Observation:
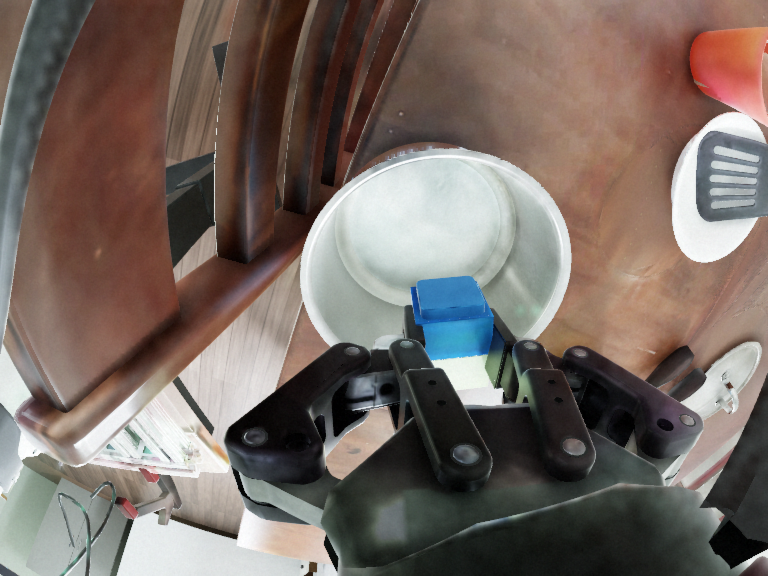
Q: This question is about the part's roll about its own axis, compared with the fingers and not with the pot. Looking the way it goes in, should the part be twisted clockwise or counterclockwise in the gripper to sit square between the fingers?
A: It should be twisted clockwise in the gripper.
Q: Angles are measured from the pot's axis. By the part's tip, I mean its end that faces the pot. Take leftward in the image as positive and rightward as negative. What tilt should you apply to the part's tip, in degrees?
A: -2°
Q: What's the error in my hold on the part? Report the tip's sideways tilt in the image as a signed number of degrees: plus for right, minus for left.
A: -2°
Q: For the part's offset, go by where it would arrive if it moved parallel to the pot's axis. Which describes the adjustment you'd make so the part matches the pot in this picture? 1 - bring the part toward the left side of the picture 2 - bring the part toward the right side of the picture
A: 2
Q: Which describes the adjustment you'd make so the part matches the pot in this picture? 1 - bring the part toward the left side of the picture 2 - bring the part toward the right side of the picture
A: 2
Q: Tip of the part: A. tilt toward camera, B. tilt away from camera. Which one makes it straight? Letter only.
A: A
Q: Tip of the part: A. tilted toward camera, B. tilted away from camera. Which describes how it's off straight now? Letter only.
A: B
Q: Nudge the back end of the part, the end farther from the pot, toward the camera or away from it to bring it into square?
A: Away from it
